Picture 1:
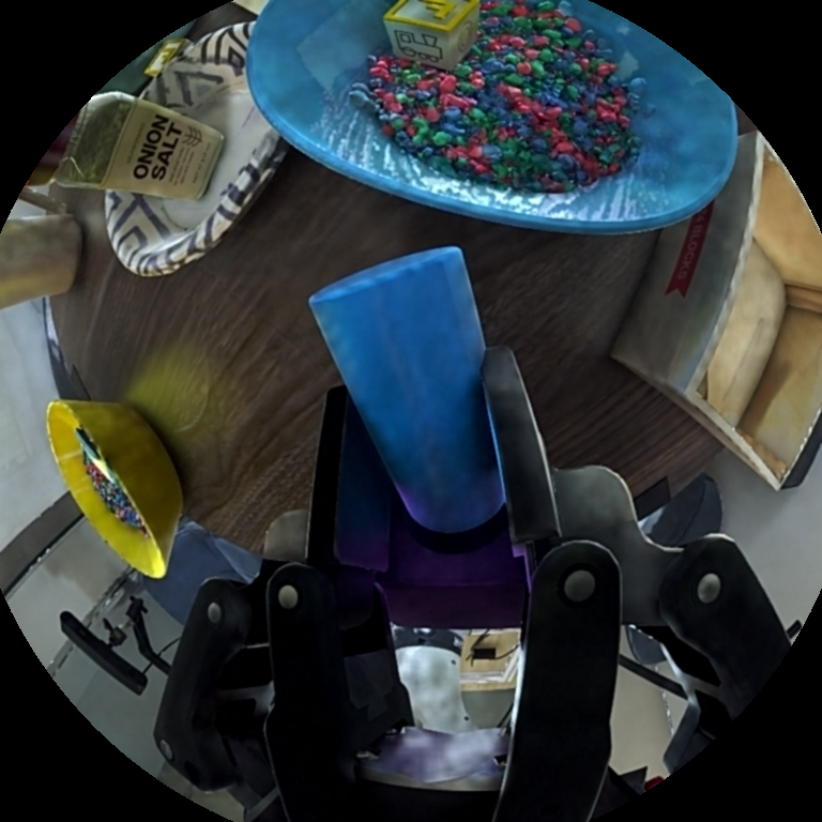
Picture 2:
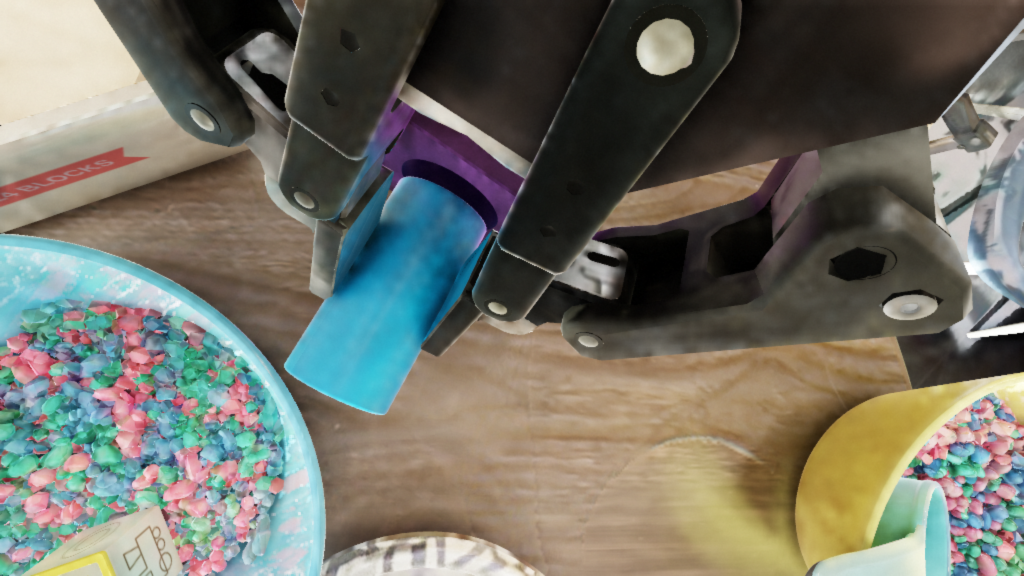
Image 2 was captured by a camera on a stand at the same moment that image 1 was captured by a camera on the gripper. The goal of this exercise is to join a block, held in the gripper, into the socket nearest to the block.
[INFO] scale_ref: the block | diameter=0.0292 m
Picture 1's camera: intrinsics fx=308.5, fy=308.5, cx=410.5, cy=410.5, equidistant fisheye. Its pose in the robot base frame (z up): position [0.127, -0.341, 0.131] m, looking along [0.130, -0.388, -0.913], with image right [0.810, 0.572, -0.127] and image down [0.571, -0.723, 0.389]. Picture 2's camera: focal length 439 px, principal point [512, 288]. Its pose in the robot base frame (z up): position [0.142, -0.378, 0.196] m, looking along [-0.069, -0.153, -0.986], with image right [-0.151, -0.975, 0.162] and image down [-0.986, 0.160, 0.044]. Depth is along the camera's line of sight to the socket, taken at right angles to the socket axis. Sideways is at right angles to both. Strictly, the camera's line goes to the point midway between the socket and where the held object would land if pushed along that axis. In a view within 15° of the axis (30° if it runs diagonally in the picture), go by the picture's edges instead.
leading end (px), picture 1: [457, 489]
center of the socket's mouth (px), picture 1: [458, 502]
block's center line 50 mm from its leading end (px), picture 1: [398, 316]
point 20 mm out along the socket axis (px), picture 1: [442, 453]
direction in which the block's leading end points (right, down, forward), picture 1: [0.30, 0.80, 0.52]
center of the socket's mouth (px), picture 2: [449, 197]
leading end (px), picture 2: [443, 206]
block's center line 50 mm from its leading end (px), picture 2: [355, 357]
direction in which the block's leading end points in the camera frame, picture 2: [0.44, -0.86, 0.24]
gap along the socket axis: 2.4 mm
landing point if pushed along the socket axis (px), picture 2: [447, 200]
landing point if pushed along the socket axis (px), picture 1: [458, 494]
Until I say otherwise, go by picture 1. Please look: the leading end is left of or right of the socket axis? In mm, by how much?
right, 0.7 mm
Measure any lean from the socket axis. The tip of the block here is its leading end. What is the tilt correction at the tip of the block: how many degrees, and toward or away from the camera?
3° away from the camera
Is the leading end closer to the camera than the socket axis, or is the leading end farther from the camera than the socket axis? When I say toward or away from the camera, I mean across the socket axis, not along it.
farther
